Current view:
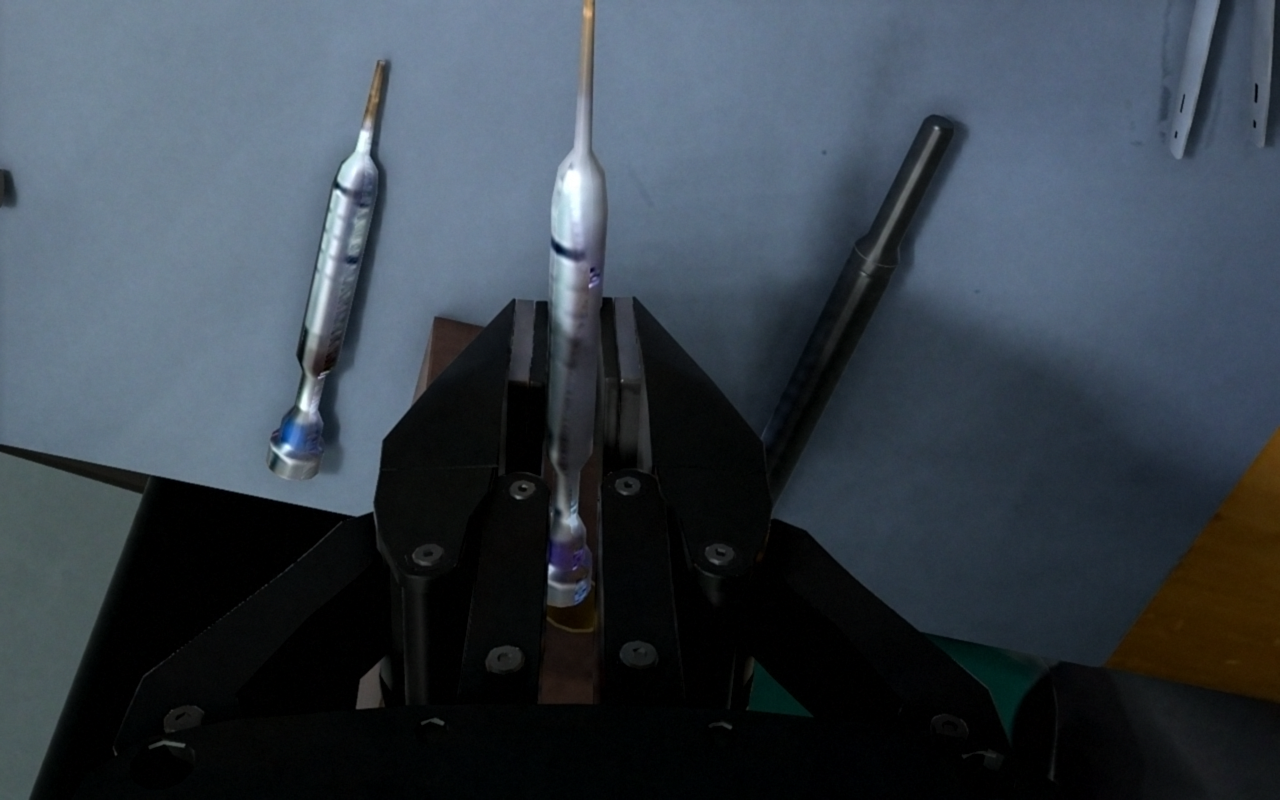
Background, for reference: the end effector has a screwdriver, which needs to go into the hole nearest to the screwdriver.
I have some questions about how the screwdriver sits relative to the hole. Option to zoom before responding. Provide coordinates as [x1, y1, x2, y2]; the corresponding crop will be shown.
[440, 410, 720, 690]
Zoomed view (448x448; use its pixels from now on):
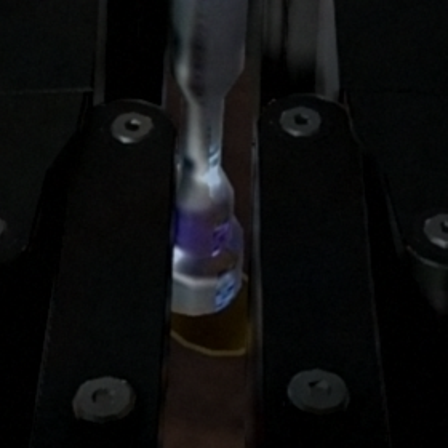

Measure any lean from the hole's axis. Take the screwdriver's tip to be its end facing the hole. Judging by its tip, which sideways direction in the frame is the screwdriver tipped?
Right

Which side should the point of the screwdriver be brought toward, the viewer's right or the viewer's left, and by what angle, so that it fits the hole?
The viewer's left, 12°

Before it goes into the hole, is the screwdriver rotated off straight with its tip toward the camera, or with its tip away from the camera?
It's rotated with its tip away from the camera.

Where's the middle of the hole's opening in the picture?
(211, 306)

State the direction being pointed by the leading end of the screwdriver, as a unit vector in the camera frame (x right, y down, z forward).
[-0.07, 0.72, 0.69]

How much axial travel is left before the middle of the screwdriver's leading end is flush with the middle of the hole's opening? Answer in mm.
3.7 mm

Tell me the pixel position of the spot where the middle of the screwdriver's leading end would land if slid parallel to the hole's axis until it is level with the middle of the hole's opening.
(185, 299)

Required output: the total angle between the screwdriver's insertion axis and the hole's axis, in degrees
15°
